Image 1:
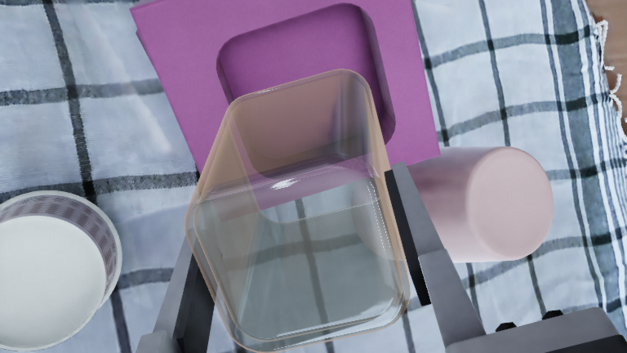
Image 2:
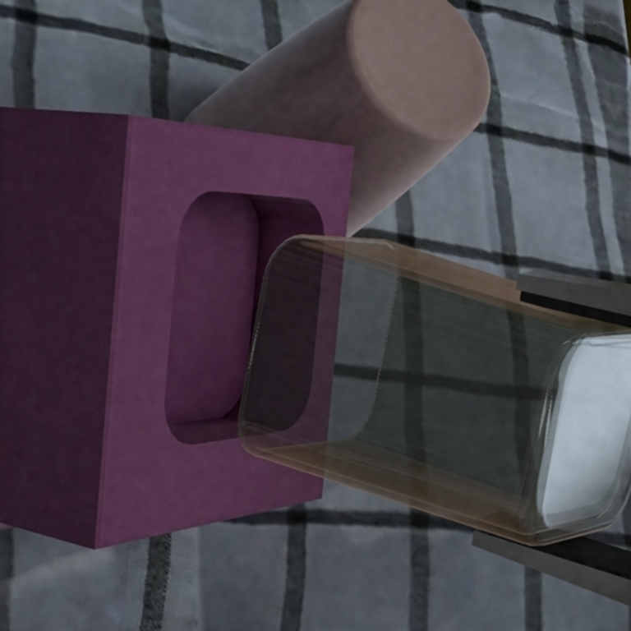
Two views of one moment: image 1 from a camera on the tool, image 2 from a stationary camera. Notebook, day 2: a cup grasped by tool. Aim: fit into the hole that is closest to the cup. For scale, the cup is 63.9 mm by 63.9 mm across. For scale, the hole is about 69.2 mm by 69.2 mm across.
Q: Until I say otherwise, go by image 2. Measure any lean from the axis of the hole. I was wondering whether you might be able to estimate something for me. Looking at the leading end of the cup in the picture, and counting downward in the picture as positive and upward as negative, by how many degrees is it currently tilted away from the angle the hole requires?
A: -7.0°
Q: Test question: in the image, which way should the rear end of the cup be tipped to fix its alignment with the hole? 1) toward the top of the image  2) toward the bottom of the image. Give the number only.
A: 1
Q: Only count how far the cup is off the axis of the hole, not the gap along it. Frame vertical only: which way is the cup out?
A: Toward the bottom
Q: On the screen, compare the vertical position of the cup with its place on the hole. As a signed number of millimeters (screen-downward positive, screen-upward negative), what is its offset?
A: +4.5 mm
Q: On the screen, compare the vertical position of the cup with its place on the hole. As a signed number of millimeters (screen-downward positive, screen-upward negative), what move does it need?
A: -4.5 mm
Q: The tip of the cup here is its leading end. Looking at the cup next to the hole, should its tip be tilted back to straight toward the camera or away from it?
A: Its tip should be tilted back toward the camera.
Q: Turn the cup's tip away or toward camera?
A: toward
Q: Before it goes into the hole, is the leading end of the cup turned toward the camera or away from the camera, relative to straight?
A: away
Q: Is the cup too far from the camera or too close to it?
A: Too far from the camera, by 20.4 mm.
